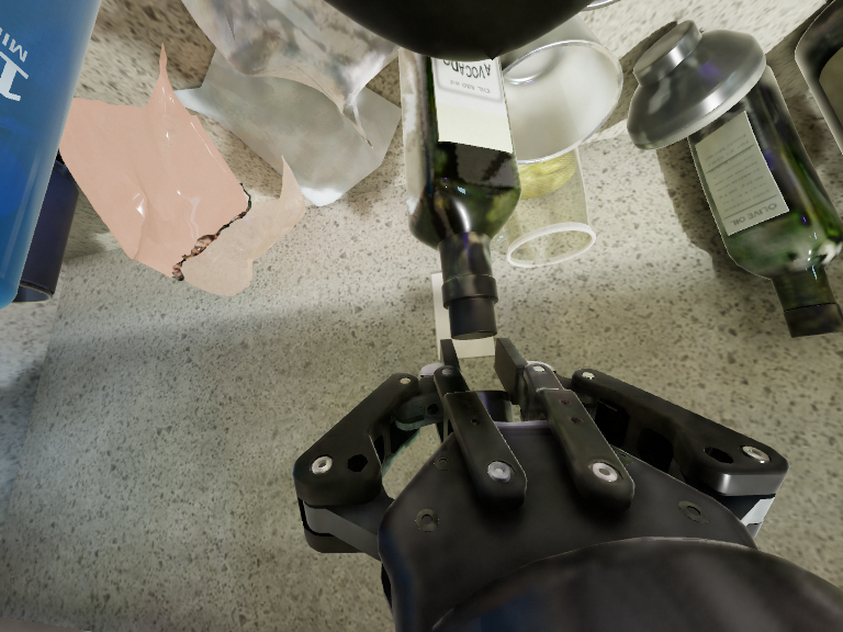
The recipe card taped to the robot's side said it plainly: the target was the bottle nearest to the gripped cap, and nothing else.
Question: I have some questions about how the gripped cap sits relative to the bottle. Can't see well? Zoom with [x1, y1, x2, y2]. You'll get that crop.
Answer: [410, 310, 530, 430]
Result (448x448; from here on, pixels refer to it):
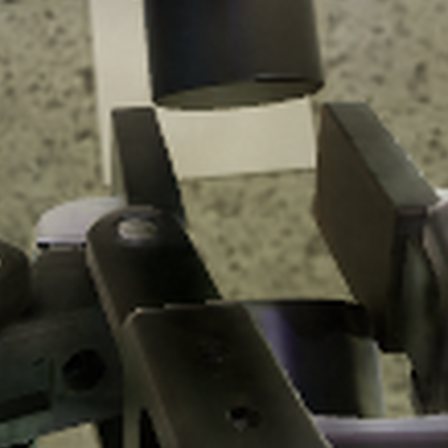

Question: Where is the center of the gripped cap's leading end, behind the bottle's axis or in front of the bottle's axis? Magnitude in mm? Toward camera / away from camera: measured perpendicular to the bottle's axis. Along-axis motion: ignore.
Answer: Hard to tell from this view: somewhere between 4.0 mm behind and 20.0 mm behind. I'd look again from closer, or from another side.

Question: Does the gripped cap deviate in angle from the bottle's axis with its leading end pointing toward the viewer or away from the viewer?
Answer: away

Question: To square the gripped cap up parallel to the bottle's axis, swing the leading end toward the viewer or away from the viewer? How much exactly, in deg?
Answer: toward, 10°

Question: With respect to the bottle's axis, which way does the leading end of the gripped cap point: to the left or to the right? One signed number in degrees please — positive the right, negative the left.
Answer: 1

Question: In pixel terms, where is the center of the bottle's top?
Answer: [237, 97]

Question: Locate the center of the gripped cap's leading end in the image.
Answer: [262, 312]

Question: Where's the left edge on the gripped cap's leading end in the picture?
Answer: [157, 317]

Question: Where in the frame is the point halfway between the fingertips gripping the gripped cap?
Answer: [234, 157]

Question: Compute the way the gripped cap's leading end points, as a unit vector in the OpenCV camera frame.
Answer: [-0.02, -0.92, 0.39]

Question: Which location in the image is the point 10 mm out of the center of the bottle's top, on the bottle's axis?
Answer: [245, 167]

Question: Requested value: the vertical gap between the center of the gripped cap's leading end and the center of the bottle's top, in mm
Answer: 30.0 mm

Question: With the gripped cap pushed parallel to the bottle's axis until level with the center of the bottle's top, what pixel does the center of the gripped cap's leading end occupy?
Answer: [239, 104]
